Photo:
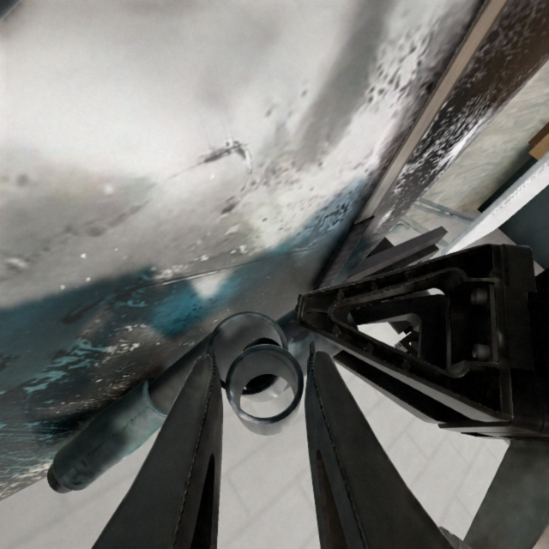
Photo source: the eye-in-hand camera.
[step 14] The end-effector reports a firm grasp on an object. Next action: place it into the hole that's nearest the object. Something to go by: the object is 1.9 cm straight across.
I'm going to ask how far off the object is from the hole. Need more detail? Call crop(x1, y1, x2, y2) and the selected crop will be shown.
crop(120, 229, 440, 549)
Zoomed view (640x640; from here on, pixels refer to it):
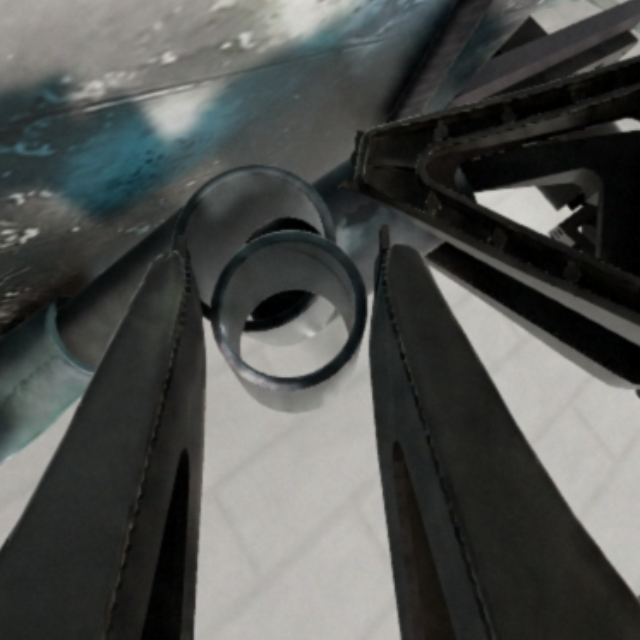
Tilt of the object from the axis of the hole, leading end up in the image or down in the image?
Down
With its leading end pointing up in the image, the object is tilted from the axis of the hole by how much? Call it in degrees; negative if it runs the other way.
-8
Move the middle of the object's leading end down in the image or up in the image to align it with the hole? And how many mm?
16.1 mm up
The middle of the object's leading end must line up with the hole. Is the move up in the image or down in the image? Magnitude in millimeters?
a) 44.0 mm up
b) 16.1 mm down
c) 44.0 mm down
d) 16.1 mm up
d
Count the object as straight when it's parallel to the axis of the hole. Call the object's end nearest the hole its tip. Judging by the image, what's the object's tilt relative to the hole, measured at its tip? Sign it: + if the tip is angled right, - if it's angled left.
-3°
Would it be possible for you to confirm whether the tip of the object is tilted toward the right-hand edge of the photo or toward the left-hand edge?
It is tilted toward the left-hand edge.
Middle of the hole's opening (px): (252, 244)
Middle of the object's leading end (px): (294, 344)
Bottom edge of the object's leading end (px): (293, 414)
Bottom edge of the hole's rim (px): (250, 320)
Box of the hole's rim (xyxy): [180, 174, 324, 319]
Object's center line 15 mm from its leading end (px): (291, 322)
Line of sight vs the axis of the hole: 14°
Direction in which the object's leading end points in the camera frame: [0.01, 0.51, 0.86]
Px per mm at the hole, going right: 5.9
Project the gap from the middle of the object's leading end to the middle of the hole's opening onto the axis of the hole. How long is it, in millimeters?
Can't tell exactly from nearly end-on: roughly 0 to 8 mm. A side view would help.
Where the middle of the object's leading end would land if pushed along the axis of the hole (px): (298, 346)
